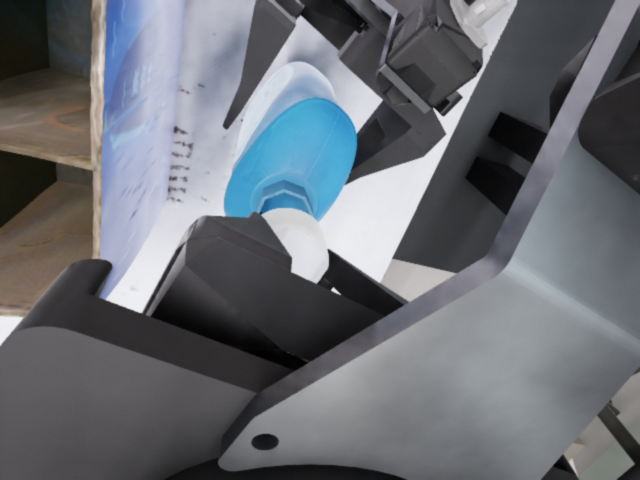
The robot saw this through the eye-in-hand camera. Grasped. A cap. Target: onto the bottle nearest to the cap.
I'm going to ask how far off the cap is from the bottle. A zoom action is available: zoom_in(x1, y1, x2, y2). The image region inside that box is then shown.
zoom_in(200, 160, 360, 320)
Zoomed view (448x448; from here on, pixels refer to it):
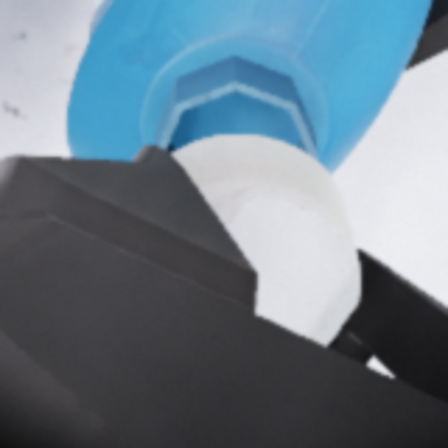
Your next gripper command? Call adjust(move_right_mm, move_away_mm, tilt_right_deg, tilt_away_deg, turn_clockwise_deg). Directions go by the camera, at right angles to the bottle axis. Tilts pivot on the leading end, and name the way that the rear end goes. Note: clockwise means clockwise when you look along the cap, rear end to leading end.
adjust(0.2, 0.5, 1, 0, 0)
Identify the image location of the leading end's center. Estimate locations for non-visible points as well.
(239, 233)
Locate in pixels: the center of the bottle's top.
(236, 158)
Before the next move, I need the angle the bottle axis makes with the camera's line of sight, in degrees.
27 deg
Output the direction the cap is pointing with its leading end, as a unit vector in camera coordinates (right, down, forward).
[-0.09, -0.50, 0.86]
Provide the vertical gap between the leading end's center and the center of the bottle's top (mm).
24 mm
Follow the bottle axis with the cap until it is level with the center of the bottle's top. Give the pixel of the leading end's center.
(235, 155)
